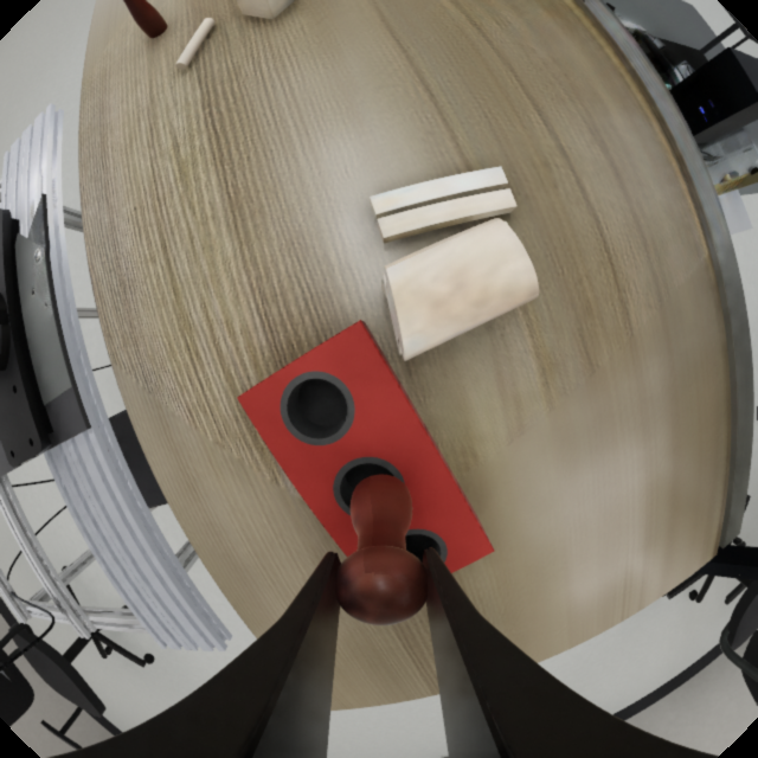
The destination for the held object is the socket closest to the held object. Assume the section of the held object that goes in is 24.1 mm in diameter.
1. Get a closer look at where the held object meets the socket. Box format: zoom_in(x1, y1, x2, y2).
zoom_in(230, 410, 480, 660)
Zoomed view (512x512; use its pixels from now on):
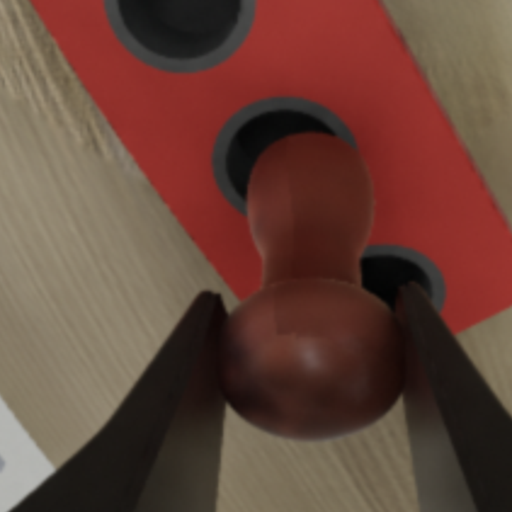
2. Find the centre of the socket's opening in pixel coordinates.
[285, 164]
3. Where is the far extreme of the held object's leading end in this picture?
[308, 228]
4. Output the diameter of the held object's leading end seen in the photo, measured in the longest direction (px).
120 px
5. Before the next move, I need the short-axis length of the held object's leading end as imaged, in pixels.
97 px
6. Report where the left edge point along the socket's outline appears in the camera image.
[225, 161]
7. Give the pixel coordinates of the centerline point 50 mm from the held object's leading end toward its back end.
[310, 371]
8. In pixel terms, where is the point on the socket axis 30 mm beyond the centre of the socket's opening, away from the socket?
[279, 240]
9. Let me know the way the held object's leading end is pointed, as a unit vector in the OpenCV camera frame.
[0.01, -0.24, 0.97]
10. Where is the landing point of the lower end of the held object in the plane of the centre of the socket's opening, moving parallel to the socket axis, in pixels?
[310, 163]
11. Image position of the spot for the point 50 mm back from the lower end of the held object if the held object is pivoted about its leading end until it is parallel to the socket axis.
[310, 344]
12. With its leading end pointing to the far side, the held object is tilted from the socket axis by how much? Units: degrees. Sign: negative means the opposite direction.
-6.2
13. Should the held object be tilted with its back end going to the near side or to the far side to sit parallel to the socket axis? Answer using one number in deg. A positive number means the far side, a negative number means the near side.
-6.2
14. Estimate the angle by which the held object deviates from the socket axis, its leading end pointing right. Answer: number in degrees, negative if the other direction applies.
-0.4
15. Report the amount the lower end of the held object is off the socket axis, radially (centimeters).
0.5 cm
